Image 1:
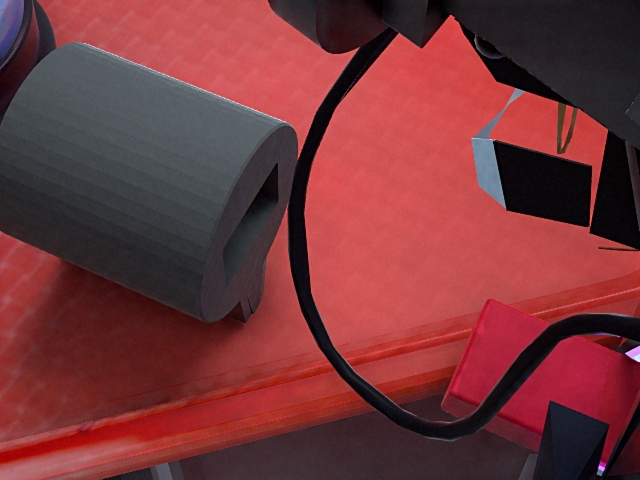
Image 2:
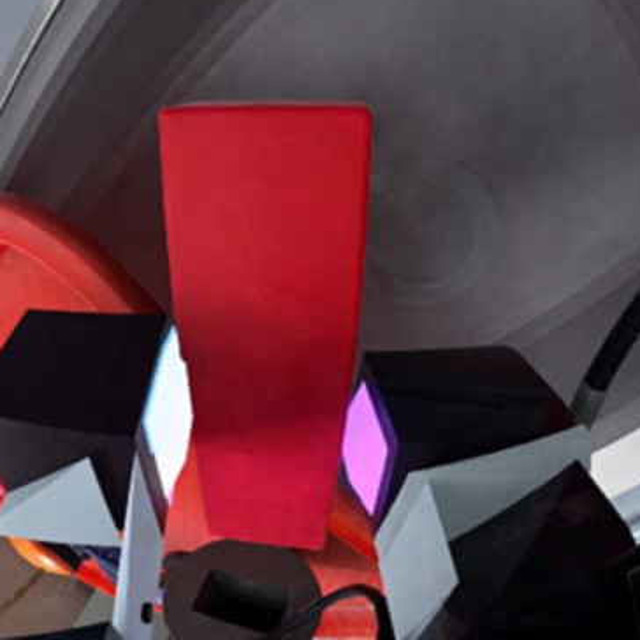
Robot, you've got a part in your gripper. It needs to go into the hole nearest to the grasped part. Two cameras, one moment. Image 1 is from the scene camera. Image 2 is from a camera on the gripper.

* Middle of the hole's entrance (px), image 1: [251, 224]
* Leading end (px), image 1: [463, 353]
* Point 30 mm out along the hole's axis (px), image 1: [368, 273]
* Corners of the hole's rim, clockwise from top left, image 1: [277, 160], [278, 201], [226, 288], [222, 250]
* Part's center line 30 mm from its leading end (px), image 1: [587, 407]
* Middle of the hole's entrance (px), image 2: [241, 601]
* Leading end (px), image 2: [269, 518]
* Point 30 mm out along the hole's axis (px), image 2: [238, 573]
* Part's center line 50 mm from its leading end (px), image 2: [271, 334]
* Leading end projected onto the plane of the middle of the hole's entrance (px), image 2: [266, 590]
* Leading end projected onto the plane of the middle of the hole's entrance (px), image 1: [241, 258]
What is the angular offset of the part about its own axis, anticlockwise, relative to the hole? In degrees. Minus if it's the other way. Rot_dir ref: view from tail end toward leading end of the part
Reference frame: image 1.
8
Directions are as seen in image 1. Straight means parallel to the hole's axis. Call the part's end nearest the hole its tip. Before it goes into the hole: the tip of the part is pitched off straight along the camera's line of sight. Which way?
Toward the lens
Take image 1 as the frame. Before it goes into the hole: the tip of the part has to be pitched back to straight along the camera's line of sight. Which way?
Away from the lens
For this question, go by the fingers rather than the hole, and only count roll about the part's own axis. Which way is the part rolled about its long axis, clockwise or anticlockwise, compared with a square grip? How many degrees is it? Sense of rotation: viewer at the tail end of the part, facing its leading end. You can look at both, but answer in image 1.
Clockwise, 11 degrees
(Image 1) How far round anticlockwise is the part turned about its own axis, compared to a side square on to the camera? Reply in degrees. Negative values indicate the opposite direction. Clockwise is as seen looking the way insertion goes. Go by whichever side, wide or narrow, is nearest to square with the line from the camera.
-20
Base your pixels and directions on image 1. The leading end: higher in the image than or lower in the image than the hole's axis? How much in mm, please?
Lower, 8 mm
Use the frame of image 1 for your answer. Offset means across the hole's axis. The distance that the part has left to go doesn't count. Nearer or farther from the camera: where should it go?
nearer
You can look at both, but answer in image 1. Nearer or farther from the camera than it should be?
farther
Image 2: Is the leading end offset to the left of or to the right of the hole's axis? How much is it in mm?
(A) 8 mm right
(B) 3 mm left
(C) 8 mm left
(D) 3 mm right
A
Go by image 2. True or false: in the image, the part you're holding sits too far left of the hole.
False
